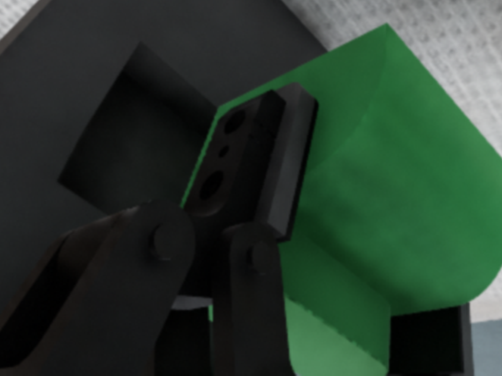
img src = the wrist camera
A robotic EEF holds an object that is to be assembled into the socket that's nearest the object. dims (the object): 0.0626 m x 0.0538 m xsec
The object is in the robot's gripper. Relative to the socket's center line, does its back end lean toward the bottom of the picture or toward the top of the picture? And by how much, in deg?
1° up
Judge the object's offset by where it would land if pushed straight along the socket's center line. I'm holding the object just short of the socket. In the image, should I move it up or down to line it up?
up
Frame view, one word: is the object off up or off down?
down
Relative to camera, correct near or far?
Near
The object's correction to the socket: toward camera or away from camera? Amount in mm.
Toward camera, 5.1 mm.
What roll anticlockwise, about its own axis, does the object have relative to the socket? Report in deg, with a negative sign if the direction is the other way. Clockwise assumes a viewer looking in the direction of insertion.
0
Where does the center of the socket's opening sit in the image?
(179, 159)
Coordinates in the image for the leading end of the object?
(263, 239)
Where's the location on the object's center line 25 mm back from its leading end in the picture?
(330, 219)
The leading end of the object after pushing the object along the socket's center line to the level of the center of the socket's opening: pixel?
(215, 252)
